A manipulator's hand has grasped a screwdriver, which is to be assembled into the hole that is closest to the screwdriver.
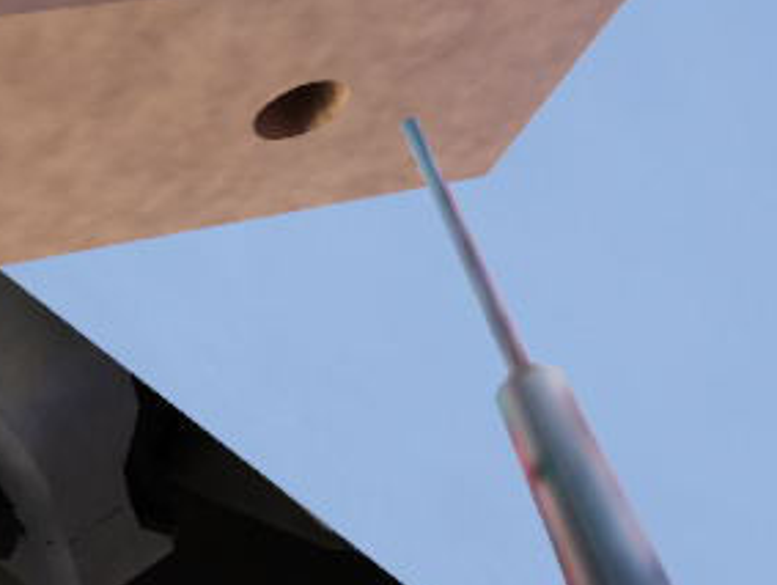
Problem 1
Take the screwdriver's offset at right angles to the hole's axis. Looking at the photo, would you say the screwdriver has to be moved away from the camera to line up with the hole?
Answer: No
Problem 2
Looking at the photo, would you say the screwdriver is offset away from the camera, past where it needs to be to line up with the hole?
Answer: Yes
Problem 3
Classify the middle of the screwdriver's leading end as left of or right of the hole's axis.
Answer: right
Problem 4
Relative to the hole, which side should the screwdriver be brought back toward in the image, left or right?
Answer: Left
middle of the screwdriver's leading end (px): (408, 121)
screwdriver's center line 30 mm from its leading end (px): (600, 545)
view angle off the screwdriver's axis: 66 degrees
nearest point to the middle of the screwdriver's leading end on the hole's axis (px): (312, 138)
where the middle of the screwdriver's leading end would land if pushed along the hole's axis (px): (396, 95)
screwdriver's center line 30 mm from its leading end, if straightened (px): (594, 548)
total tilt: 1 degree
